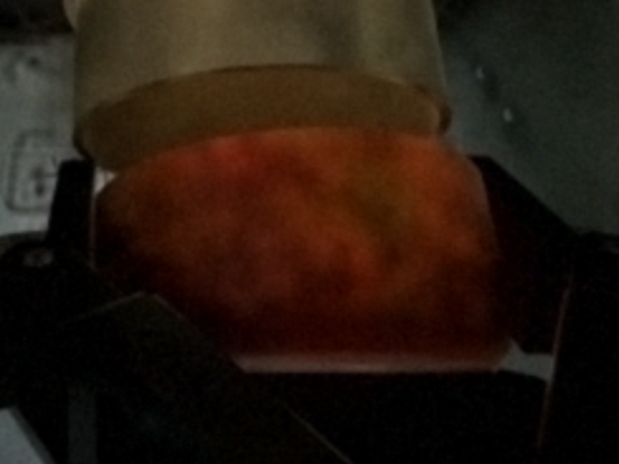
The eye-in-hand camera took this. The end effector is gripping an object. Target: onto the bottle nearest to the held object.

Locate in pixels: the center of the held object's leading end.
[279, 208]
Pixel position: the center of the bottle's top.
[255, 141]
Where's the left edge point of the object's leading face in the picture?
[94, 221]
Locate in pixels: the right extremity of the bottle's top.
[449, 129]
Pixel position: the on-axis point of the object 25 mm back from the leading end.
[293, 337]
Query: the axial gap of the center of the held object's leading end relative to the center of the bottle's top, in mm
9.6 mm
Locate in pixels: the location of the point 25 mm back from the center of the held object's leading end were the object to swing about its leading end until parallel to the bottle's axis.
[289, 339]
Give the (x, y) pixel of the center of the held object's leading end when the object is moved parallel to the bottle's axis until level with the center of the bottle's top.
[275, 162]
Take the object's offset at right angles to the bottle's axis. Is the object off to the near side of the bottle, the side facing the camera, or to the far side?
far
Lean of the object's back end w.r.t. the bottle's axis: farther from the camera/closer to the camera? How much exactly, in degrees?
Closer, 5 degrees
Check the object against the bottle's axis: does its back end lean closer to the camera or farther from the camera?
Closer
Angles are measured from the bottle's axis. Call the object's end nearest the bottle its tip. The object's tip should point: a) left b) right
b
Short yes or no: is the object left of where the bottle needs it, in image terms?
No
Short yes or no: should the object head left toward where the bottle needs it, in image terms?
Yes
